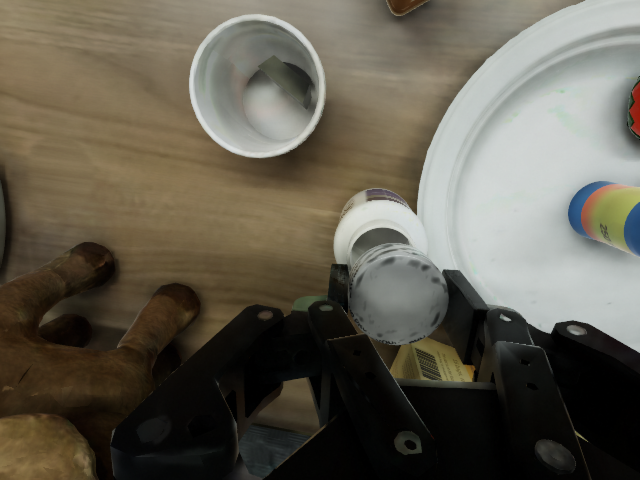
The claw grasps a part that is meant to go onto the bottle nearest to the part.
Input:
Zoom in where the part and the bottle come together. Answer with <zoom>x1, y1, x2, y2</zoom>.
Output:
<zoom>310, 170, 530, 390</zoom>
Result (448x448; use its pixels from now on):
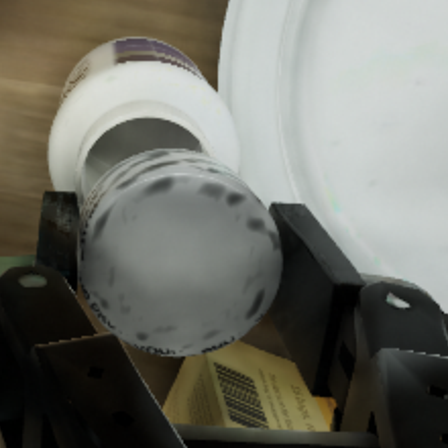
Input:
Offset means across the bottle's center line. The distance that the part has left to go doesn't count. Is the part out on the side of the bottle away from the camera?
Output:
Yes
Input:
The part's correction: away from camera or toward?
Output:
Toward the camera.
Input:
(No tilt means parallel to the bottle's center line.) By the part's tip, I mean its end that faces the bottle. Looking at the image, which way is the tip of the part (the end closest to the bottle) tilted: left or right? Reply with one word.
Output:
left
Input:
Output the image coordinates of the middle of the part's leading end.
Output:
(168, 235)
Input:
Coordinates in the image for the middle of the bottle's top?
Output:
(147, 182)
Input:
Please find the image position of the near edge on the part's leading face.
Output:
(150, 148)
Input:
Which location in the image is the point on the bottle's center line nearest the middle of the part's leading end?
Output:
(148, 189)
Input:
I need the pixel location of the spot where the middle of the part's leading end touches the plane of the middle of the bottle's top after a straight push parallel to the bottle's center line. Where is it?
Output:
(166, 226)
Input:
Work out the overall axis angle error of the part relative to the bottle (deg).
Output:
3°
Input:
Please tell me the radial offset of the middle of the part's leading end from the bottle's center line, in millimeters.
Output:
10.9 mm
